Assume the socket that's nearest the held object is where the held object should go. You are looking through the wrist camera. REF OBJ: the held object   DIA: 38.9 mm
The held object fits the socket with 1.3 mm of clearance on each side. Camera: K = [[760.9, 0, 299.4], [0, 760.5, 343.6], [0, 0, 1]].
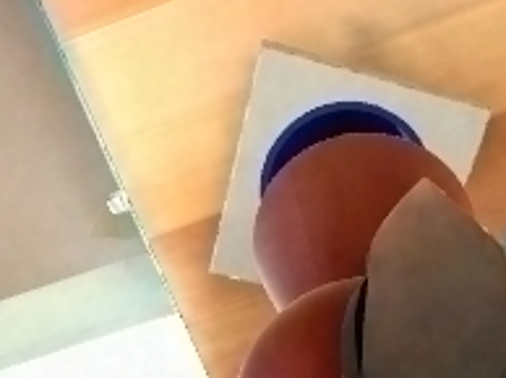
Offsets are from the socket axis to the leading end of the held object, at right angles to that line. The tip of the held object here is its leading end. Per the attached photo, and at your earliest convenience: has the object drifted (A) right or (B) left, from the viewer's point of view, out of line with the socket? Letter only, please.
B
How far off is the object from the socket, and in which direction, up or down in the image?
6.7 mm up
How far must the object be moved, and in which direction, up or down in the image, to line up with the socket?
6.7 mm down
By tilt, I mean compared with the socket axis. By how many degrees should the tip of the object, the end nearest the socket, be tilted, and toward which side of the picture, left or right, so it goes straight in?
6° to the left
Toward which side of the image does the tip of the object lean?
Right
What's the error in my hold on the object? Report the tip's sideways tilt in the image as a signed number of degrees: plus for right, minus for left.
6°
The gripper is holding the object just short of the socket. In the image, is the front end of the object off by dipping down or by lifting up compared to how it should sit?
up
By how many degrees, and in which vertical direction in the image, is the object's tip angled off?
4° up
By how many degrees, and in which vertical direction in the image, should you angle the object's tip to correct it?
4° down
